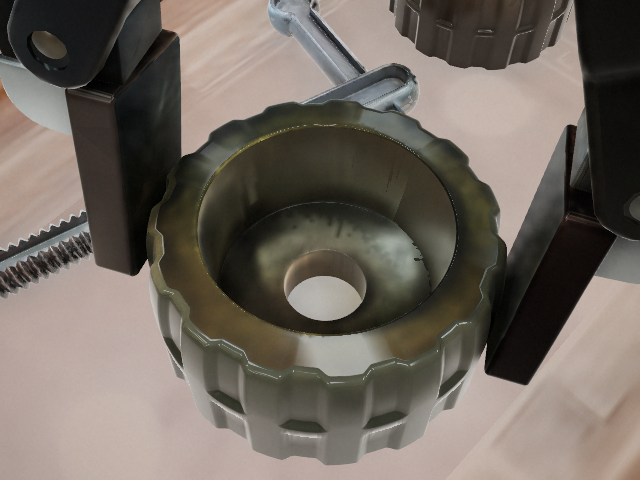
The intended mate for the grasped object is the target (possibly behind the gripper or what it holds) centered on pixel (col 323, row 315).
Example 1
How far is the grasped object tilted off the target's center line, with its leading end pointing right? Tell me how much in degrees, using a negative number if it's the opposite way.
1
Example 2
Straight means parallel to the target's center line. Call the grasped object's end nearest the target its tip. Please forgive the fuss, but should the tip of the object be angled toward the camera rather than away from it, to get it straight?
No
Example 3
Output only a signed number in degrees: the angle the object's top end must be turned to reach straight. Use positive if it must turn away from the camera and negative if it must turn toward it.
-5
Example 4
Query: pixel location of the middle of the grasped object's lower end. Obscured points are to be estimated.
[324, 311]
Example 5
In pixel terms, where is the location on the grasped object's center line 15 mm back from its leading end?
[325, 268]
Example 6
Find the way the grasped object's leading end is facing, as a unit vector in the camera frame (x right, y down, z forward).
[-0.01, 0.58, 0.81]
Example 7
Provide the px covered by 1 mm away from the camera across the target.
4.6
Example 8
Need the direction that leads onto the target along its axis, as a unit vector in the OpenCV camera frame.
[-0.02, 0.52, 0.86]
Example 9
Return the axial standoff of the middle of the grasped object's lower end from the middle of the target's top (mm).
3
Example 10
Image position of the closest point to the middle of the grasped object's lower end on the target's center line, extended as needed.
[324, 308]
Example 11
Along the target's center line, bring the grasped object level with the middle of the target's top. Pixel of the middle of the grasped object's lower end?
[323, 317]
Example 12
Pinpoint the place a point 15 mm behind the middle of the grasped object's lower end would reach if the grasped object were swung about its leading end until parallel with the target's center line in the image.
[326, 274]
